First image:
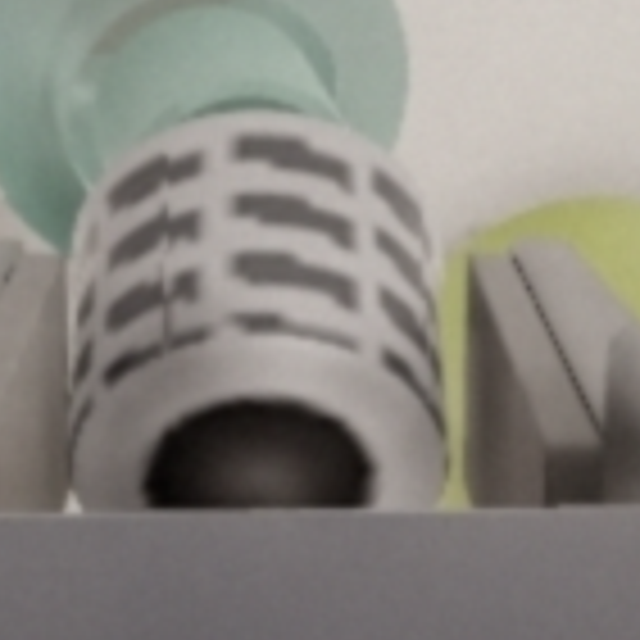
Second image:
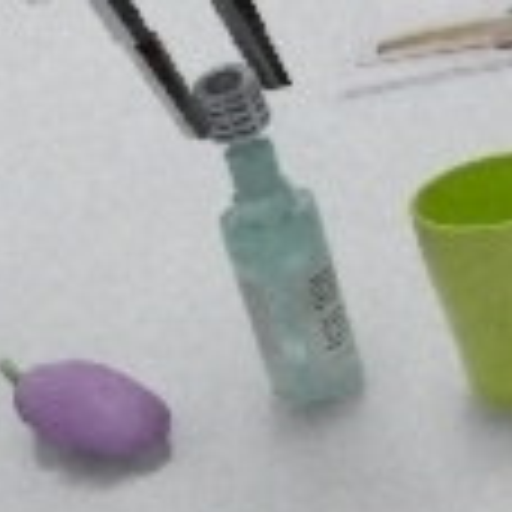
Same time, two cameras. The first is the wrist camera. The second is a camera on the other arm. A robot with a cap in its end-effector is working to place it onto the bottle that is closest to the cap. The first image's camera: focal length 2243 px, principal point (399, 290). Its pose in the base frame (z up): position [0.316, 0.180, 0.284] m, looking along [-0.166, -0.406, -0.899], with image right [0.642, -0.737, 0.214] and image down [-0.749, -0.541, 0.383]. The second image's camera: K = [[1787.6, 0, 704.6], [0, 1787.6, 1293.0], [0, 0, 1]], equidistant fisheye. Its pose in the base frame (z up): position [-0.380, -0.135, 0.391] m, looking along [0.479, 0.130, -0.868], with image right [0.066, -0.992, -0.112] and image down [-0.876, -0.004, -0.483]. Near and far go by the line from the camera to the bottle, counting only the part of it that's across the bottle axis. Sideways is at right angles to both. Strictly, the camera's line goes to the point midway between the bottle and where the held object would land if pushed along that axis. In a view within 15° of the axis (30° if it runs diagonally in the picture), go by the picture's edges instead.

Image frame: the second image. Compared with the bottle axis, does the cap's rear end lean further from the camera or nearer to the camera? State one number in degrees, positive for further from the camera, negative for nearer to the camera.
-19
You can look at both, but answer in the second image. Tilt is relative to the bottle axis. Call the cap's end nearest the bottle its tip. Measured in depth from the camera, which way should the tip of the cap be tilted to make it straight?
Toward the camera
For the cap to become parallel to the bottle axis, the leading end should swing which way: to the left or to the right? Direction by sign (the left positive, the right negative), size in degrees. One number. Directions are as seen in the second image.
+3
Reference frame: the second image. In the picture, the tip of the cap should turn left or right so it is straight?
left
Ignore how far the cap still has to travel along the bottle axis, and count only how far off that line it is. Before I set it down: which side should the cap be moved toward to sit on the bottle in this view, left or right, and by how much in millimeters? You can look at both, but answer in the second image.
Right, 0.7 millimeters
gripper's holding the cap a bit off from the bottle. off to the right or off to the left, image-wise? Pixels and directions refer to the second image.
to the left
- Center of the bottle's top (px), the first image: (244, 200)
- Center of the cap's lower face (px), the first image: (257, 260)
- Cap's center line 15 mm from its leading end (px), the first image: (259, 397)
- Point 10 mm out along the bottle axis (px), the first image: (265, 246)
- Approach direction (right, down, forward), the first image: [-0.21, -0.38, 0.90]
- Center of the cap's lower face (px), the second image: (238, 122)
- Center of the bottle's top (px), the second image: (247, 147)
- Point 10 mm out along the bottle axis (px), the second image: (241, 125)
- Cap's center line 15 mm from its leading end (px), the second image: (228, 96)
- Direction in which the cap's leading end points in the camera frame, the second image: [0.05, 0.18, 0.98]
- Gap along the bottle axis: 12.0 mm
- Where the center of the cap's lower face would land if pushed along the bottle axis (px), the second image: (245, 148)
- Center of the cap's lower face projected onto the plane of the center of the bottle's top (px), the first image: (234, 204)
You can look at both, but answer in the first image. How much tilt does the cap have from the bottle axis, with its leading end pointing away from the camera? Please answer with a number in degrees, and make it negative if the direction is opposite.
-13
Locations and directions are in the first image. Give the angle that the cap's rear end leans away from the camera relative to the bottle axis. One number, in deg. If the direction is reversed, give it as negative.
+13
